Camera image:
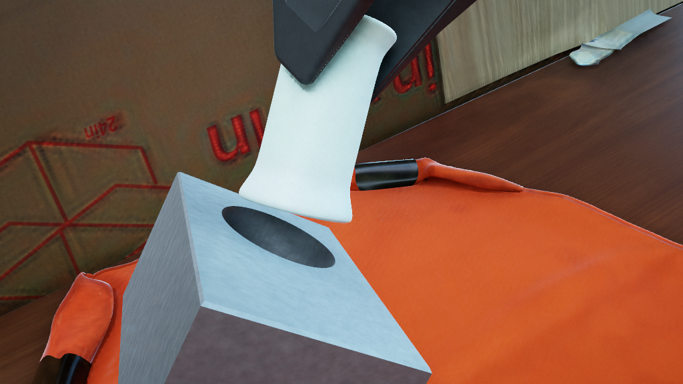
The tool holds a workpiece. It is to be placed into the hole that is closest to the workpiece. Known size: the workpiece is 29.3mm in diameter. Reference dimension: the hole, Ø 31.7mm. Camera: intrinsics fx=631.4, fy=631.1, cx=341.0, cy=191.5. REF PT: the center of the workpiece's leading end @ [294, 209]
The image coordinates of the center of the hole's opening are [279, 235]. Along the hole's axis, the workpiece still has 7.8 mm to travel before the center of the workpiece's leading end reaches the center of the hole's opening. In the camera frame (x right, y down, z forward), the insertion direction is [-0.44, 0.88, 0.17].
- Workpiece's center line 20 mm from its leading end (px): [313, 133]
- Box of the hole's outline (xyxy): [221, 206, 335, 267]
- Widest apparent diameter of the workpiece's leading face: 116 px
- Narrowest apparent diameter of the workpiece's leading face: 8 px
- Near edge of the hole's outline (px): [271, 252]
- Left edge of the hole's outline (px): [223, 208]
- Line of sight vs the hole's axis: 74°
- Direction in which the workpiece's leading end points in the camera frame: [-0.24, 0.97, 0.03]
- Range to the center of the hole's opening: 16.3 cm
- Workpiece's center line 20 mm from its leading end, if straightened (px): [328, 139]
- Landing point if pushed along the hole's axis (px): [281, 236]
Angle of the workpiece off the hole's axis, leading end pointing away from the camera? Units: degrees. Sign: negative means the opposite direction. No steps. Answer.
-9
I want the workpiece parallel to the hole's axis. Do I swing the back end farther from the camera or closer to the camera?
Closer
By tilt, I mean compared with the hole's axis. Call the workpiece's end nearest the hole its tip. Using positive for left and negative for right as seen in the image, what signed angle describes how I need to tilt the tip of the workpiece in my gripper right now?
12°
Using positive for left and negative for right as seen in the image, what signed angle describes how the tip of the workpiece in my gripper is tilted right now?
-12°
